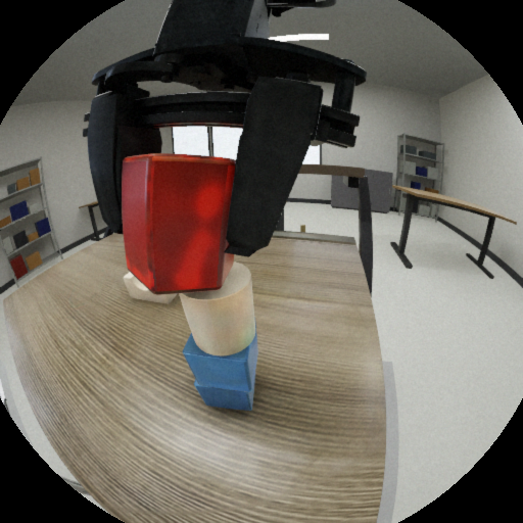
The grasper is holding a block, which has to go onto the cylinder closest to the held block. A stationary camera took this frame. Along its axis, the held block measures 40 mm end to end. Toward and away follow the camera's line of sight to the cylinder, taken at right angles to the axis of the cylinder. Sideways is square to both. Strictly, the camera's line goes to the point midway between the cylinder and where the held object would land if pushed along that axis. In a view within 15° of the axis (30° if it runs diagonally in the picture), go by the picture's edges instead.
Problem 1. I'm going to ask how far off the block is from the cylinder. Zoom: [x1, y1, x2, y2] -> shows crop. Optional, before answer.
[50, 120, 300, 370]
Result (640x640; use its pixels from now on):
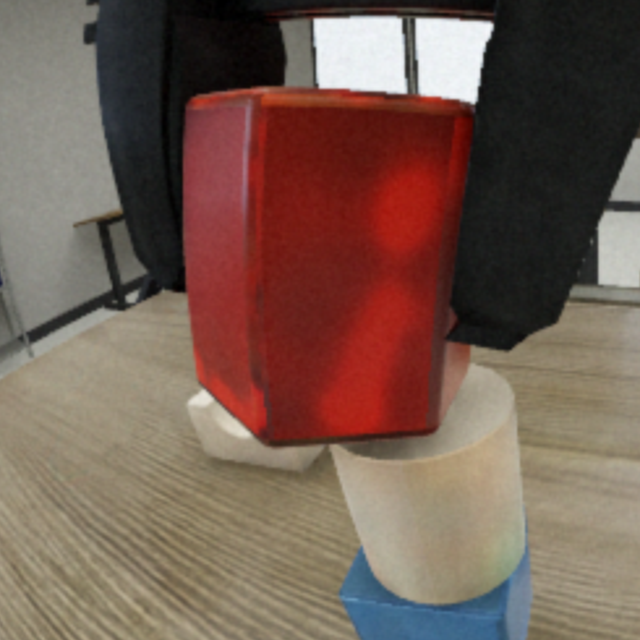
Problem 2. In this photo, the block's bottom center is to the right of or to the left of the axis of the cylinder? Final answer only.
Left
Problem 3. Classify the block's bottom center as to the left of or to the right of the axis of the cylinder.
Left
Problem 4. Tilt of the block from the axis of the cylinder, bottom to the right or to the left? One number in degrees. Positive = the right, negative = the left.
-11
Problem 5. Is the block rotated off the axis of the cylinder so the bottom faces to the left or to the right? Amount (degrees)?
11° left
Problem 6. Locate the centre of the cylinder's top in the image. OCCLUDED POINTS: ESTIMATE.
(417, 401)
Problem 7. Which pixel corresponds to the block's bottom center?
(335, 380)
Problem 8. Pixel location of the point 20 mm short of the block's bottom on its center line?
(336, 247)
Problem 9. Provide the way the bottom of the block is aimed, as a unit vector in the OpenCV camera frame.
[-0.16, 0.90, 0.41]
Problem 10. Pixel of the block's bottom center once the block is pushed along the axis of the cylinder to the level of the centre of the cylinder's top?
(341, 405)
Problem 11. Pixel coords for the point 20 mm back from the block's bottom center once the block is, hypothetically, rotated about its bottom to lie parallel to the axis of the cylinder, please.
(308, 248)
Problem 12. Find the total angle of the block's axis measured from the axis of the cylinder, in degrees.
11
